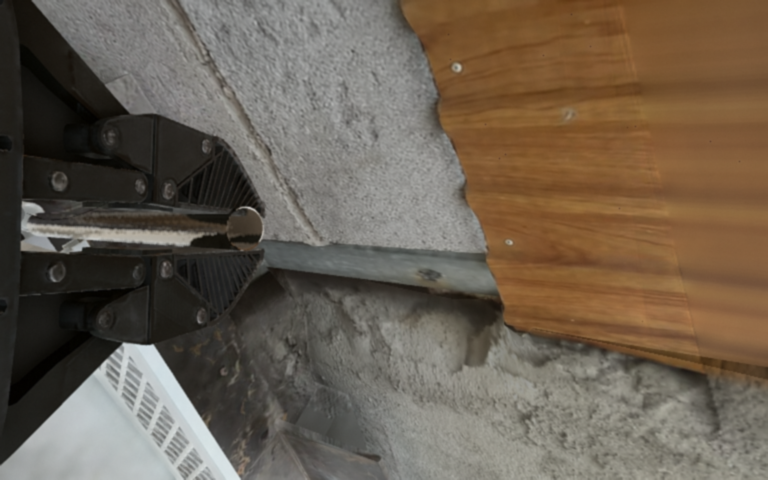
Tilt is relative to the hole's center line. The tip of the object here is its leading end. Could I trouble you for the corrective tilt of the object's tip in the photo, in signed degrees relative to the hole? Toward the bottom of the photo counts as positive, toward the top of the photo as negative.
-3°

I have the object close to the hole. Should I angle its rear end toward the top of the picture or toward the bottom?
Bottom

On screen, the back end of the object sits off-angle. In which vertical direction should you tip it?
Down

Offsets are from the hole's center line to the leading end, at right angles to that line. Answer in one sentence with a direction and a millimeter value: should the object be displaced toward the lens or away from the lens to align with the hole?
It should be displaced 4.8 mm away from the lens.

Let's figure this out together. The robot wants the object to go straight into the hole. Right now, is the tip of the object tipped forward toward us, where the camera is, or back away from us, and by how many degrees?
Back away from us, 9 degrees.

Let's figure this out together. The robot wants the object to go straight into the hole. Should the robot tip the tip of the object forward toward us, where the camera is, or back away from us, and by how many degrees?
Forward toward us, 9 degrees.

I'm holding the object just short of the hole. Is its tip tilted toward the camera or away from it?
Away from the camera.

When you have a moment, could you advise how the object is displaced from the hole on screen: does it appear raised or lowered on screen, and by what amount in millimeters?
Lowered, 3.4 mm

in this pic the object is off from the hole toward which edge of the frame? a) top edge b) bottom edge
b
